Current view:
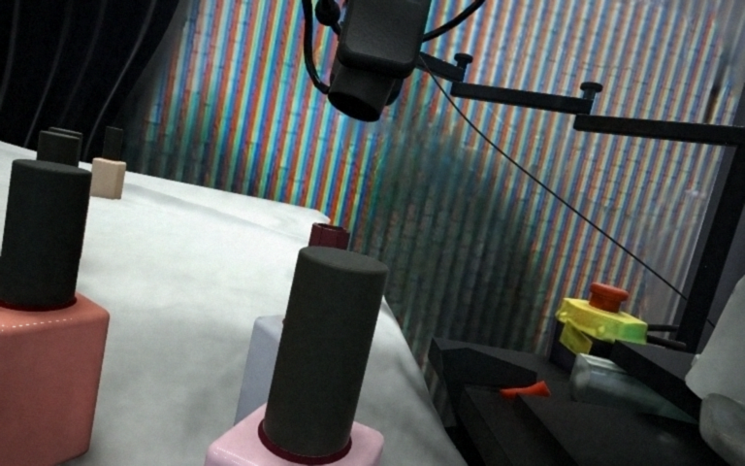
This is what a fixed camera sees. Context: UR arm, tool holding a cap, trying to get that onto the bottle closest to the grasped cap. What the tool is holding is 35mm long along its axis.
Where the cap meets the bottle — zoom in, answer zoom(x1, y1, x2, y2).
zoom(240, 40, 480, 280)
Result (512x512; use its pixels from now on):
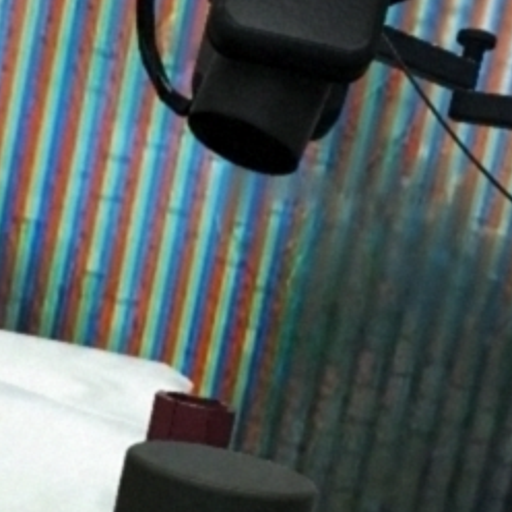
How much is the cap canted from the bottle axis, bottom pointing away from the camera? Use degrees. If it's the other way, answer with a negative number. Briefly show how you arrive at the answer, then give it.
If it were straight, the cap would be seen about 97° from end-on
It's seen about 110° from end-on
Its top leans 110 - 97 = 13° away from the camera, so its bottom points towards the camera
Answer: -13
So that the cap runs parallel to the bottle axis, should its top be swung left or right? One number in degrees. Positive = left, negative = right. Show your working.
Bottom at x=241, y=145
10 mm back along its center line: x=268, y=82
If it were straight, that would be at x=257, y=73
The difference has a component of 12.8 px right
At about 7.17 px/mm, that's 12.8 / 7.17 = 1.8 mm
Its top leans asin(1.8 / 10) = 10° that way, so its bottom points left
Answer: +10
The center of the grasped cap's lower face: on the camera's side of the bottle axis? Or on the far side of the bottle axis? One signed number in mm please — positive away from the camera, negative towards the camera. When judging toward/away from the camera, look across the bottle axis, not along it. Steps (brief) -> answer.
Bottom at x=241, y=145, bottle at x=197, y=401
Gap along the axis ≈ 36.6 mm
Pushed straight on, it lands at x=187, y=399
Its miss has a component of 0.9 px towards the camera
Scale that way ≈ 0.94 px/mm
Offset = 0.9 / 0.94 = 1.0 mm
Answer: -1.0
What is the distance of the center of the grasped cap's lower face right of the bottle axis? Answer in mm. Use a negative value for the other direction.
-1.5
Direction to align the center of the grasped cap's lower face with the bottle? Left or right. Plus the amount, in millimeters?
Right, 1.5 mm
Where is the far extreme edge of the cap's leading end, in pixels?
x=235, y=165
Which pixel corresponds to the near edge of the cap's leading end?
x=248, y=124
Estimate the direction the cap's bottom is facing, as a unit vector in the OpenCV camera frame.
[-0.37, 0.92, -0.13]
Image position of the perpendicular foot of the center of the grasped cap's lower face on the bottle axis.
x=252, y=149
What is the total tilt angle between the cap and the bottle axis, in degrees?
17°
